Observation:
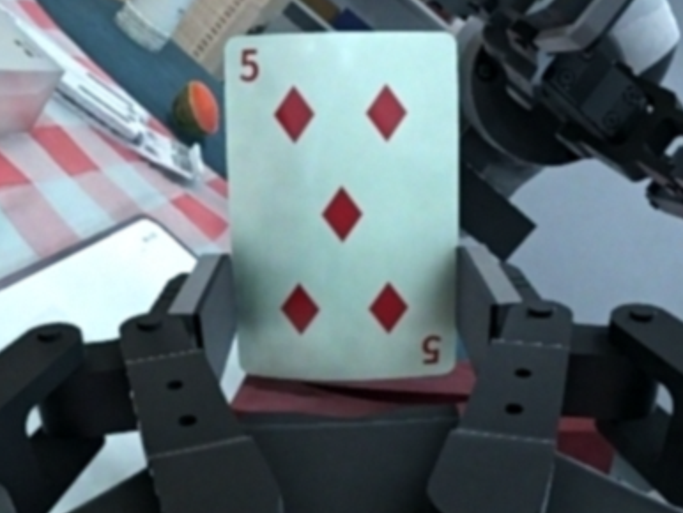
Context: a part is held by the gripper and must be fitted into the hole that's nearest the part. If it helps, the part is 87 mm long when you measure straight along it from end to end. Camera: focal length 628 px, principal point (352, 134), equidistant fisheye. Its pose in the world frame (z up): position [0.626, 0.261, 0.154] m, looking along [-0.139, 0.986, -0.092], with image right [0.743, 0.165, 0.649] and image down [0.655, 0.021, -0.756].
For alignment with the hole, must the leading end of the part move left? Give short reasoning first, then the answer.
Leading end at (345, 377), hole at (416, 397)
Gap along the axis ≈ 5.8 mm
Pushed straight in, it lands at (344, 397)
Its miss has a component of 72.5 px left
Scale that way ≈ 3.82 px/mm
Offset = 72.5 / 3.82 = 19.0 mm
Final answer: No
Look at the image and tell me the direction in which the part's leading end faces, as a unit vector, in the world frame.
[0.66, 0.08, -0.75]
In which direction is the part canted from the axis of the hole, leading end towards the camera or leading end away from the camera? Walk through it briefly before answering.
If it were straight, the part would be seen about 68° from end-on
It's seen about 65° from end-on
Its tail end leans 68 - 65 = 3° towards the camera, so its leading end points away from the camera
Final answer: Away
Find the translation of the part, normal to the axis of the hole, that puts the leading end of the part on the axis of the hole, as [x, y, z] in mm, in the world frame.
[14.9, 6.1, 11.0]
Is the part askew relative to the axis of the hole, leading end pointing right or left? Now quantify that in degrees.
5° right
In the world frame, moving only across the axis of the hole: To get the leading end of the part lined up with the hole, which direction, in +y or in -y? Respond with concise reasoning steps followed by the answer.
Move right ≈ 19.0 mm, along [0.80, 0.08, 0.59]
Move away from the camera ≈ 4.6 mm, along [-0.07, 1.00, -0.05]
y: 19.0 × 0.08 + 4.6 × 1.0 = 6.1 mm
Final answer: +y
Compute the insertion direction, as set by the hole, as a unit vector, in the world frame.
[0.59, 0.00, -0.81]
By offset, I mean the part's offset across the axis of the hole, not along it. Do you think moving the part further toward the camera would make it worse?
Yes
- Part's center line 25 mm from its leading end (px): (343, 286)
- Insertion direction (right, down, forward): [-0.08, 1.00, -0.01]
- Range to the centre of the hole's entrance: 17.1 cm
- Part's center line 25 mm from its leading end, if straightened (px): (353, 284)
